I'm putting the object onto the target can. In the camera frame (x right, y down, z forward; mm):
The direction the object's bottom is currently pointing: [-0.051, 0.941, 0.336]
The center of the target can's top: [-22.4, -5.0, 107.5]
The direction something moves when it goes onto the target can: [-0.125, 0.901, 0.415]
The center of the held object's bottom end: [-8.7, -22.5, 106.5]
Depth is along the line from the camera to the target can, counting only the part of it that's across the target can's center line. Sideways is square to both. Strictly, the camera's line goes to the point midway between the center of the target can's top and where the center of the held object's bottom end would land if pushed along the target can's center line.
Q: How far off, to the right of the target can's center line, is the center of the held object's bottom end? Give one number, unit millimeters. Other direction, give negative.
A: 12.2
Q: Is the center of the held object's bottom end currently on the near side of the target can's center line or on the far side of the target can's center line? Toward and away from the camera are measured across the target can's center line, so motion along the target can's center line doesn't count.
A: far side
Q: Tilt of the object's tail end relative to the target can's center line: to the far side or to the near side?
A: far side
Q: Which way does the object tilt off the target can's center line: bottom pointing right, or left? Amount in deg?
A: right, 4 deg
